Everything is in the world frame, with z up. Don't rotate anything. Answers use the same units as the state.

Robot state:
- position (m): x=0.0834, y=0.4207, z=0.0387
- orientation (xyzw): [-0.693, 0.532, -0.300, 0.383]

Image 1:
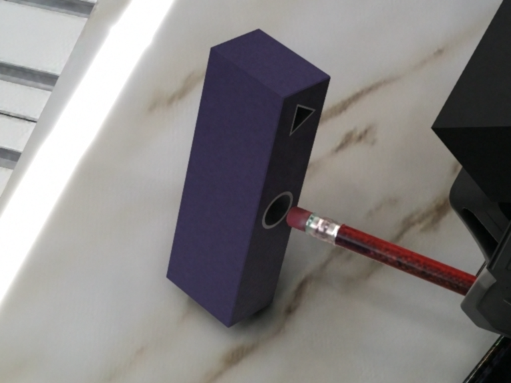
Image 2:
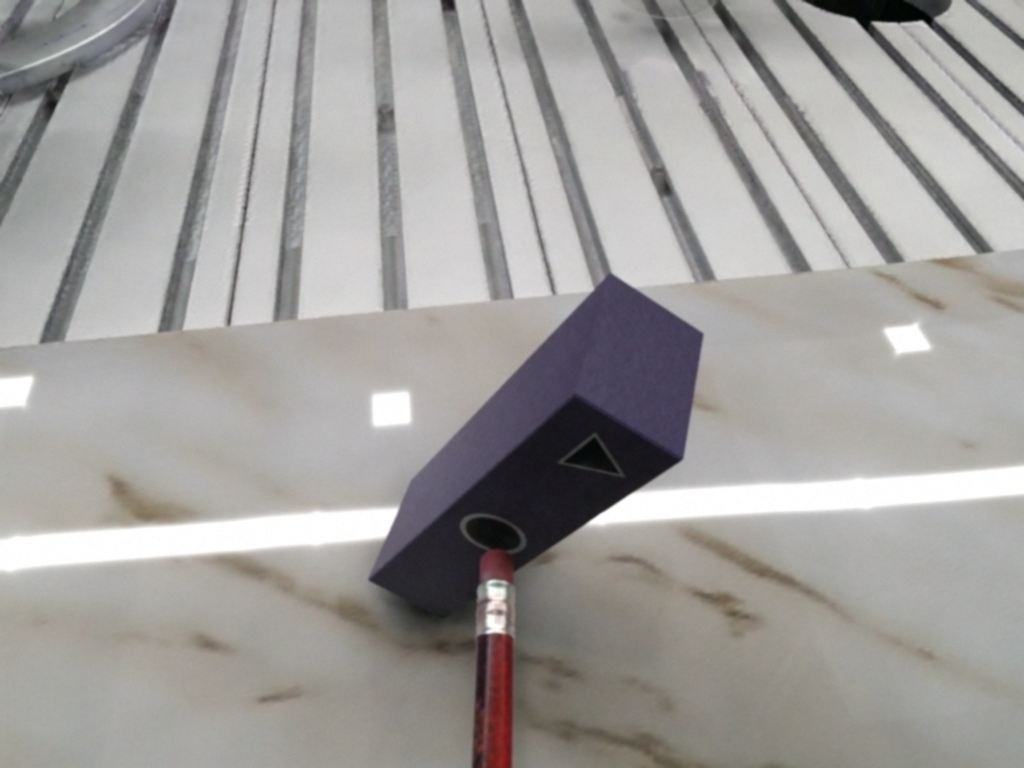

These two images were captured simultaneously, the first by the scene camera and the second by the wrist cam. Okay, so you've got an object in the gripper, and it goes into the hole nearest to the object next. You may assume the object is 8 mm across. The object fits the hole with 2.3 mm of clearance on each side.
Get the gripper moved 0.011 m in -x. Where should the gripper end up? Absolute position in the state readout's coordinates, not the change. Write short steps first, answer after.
Now at x=0.0834, y=0.4207, z=0.0387
Move by x=-0.0110, y=0.0000, z=0.0000
x: 0.0834 - 0.0110 = 0.0724
y: 0.4207 + 0.0000 = 0.4207
z: 0.0387 + 0.0000 = 0.0387
Answer: x=0.0724, y=0.4207, z=0.0387
